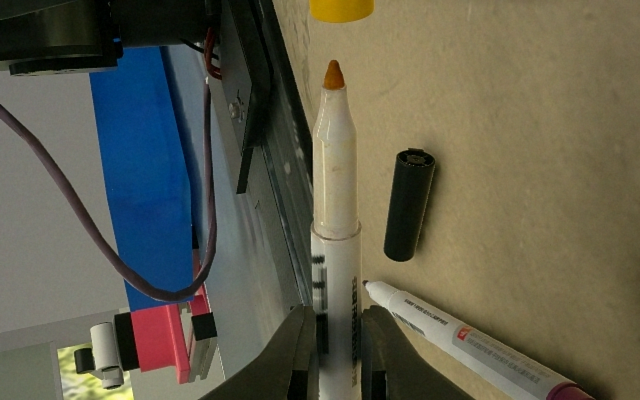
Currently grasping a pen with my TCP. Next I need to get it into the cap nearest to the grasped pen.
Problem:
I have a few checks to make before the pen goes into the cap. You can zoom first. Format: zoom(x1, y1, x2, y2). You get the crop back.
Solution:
zoom(240, 0, 470, 230)
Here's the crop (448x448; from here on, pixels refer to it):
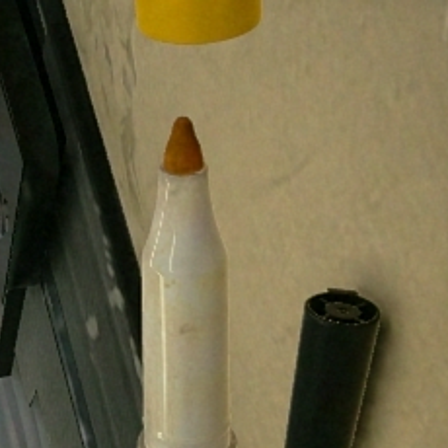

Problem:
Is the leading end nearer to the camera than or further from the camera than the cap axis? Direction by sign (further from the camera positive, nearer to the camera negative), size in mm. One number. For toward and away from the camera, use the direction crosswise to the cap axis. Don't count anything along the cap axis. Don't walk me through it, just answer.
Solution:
-6.2

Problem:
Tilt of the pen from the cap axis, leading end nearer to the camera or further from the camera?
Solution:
Further

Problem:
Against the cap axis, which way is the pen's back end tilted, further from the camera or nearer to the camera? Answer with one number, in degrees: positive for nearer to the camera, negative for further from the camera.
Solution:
3

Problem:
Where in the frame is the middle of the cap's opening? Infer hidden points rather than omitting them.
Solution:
[199, 21]

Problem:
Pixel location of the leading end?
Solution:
[183, 117]

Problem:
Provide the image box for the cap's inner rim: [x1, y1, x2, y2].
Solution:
[146, 1, 253, 41]

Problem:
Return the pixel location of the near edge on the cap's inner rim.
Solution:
[201, 41]

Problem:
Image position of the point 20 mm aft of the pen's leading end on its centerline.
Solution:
[185, 320]

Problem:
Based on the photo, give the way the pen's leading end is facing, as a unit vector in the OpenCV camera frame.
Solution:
[-0.02, -0.84, -0.54]

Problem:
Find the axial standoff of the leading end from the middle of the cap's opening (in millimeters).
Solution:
6.0

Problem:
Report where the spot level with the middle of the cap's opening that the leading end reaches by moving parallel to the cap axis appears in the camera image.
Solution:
[178, 50]

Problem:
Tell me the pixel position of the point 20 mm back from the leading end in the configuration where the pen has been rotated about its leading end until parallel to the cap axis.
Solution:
[198, 313]

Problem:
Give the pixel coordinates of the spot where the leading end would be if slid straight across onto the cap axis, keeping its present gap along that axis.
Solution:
[203, 86]
